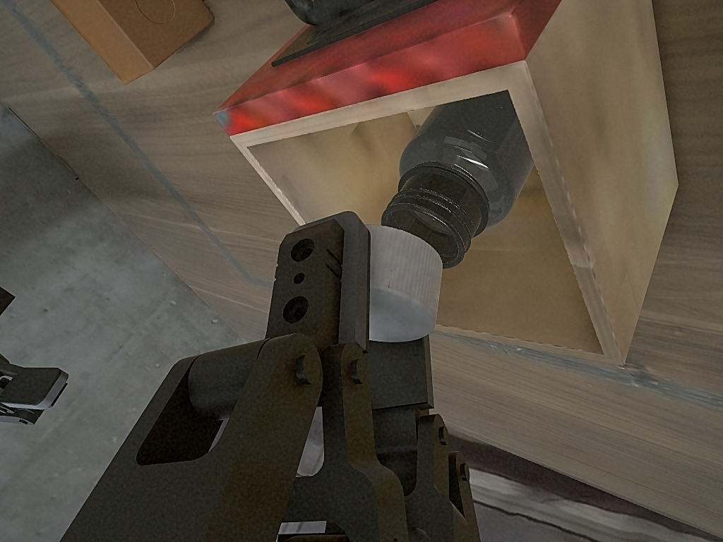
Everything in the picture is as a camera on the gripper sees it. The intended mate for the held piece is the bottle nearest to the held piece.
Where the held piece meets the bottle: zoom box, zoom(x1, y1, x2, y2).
zoom(250, 90, 550, 390)
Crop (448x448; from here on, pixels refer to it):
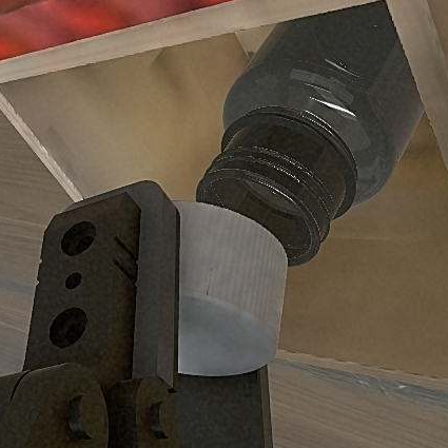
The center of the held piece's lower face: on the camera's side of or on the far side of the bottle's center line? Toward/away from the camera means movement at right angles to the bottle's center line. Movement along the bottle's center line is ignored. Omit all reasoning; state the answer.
camera's side
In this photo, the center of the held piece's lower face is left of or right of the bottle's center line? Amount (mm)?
left, 7 mm
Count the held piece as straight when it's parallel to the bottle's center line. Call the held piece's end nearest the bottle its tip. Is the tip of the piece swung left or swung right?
It's swung left.
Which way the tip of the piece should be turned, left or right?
It should be turned to the right.
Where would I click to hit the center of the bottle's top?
(254, 223)
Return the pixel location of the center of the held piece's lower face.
(194, 254)
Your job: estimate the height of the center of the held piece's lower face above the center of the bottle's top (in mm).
25 mm
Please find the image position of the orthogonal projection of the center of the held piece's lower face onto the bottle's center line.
(203, 306)
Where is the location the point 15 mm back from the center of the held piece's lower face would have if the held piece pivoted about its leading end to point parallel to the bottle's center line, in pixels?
(156, 313)
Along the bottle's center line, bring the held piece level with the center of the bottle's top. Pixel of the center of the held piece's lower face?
(251, 166)
